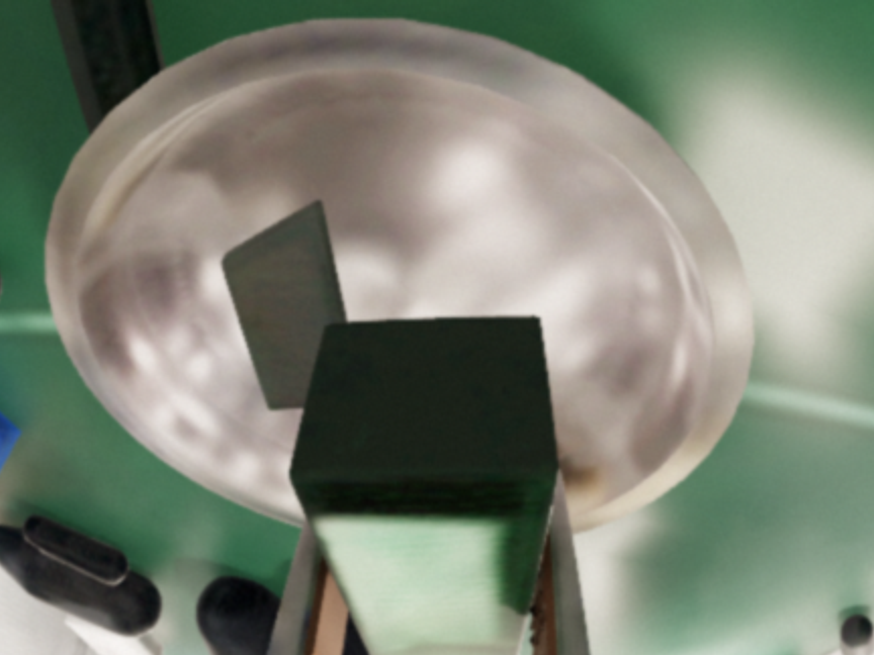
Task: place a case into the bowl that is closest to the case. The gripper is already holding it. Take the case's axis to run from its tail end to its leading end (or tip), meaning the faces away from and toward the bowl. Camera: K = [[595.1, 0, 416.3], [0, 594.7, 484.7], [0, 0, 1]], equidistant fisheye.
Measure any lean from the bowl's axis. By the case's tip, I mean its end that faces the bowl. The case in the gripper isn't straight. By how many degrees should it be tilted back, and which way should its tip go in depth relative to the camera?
4°, tip toward the camera

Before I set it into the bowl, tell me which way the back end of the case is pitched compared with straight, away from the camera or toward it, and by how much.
Toward the camera by 4°

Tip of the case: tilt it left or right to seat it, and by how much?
Right by 4°

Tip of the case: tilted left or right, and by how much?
Left by 4°

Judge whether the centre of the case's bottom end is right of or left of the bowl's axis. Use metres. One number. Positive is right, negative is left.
+0.0207

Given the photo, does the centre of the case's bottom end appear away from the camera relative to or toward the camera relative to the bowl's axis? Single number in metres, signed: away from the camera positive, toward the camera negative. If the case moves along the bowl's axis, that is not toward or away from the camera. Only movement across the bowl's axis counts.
+0.0116

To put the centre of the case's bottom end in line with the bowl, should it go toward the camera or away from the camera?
Toward
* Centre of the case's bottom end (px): (443, 463)
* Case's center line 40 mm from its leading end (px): (436, 599)
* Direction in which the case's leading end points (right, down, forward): [0.06, -0.82, 0.57]

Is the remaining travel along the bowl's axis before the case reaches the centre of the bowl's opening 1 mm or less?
No
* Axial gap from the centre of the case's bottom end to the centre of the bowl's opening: 0.0106 m
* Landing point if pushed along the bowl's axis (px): (447, 432)
